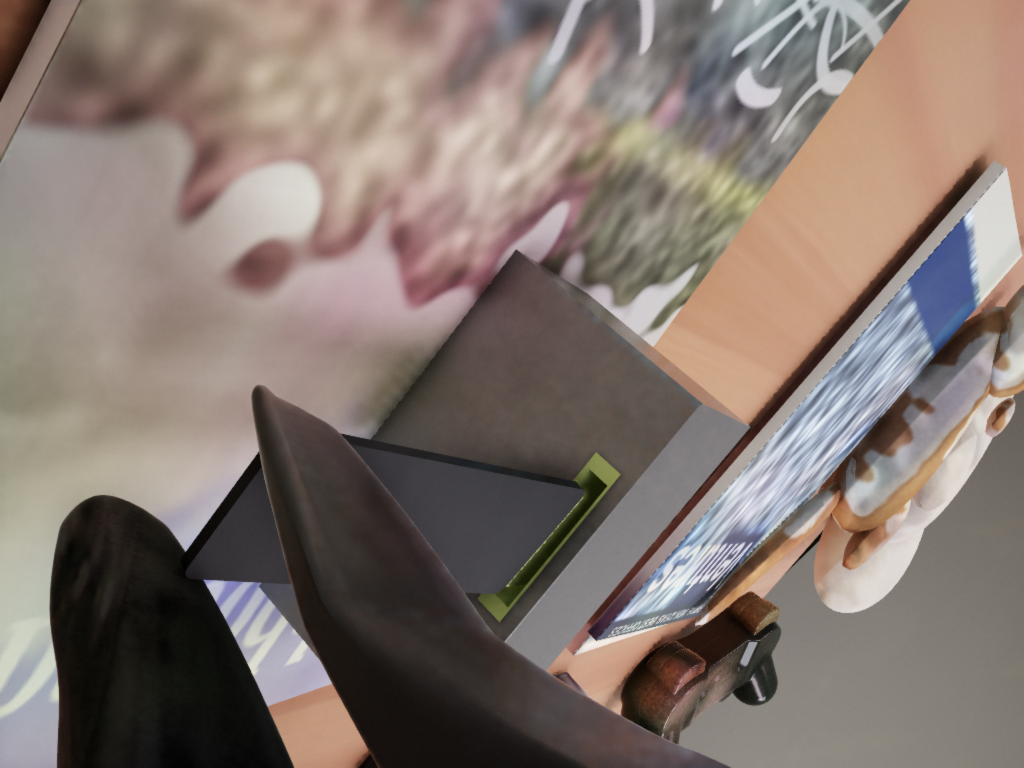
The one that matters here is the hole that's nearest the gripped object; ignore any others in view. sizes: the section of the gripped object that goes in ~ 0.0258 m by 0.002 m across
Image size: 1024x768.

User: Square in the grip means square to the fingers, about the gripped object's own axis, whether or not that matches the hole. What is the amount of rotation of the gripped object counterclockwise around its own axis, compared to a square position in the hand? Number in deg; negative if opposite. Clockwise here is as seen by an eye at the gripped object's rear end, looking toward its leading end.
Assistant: 1
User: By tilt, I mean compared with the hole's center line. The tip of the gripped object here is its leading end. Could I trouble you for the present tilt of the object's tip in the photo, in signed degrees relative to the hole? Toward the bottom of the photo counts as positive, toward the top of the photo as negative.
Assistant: +4°
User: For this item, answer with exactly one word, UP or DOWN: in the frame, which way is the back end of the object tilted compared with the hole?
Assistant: UP
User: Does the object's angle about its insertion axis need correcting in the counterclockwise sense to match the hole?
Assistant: Yes.
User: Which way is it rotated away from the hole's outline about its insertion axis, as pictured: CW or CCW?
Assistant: CW
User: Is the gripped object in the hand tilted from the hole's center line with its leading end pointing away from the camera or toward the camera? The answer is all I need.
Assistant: toward
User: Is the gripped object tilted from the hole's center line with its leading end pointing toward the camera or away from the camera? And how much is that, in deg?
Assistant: toward, 13°
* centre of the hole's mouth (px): (547, 537)
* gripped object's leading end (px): (540, 539)
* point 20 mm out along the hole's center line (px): (499, 537)
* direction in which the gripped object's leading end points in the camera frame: [0.61, 0.19, 0.77]
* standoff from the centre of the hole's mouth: 3 mm
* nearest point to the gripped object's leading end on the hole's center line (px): (541, 537)
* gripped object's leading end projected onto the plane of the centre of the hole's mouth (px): (546, 539)
